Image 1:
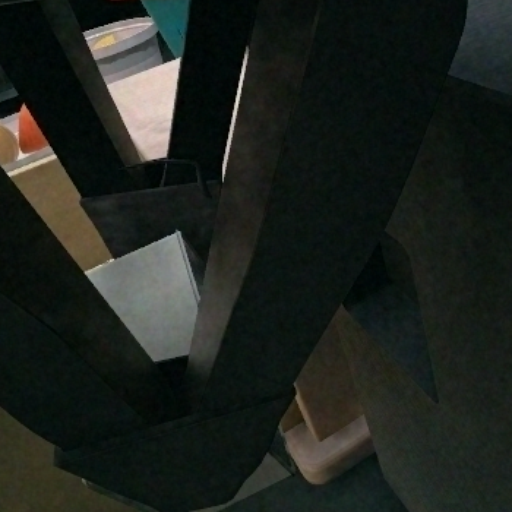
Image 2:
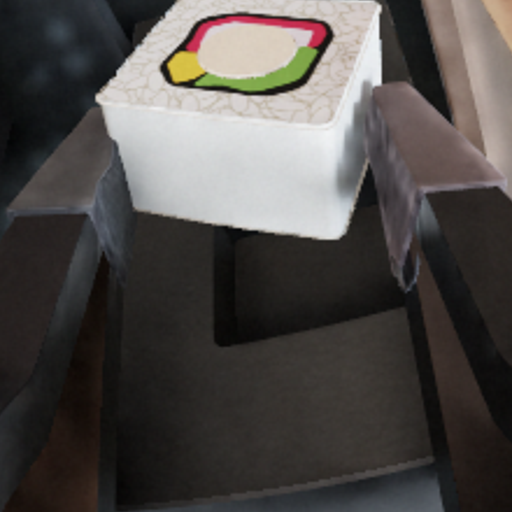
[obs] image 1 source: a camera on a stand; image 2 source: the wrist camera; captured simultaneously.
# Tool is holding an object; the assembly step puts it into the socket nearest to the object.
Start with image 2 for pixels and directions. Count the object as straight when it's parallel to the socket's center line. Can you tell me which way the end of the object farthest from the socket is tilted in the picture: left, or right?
Right
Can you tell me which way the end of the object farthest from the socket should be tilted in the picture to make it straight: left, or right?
Left
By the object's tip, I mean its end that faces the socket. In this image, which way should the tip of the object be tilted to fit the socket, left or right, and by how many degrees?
Right, 13 degrees
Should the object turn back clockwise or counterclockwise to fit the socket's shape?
counterclockwise
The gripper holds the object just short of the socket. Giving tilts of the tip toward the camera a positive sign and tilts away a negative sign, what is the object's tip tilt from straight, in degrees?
+2°
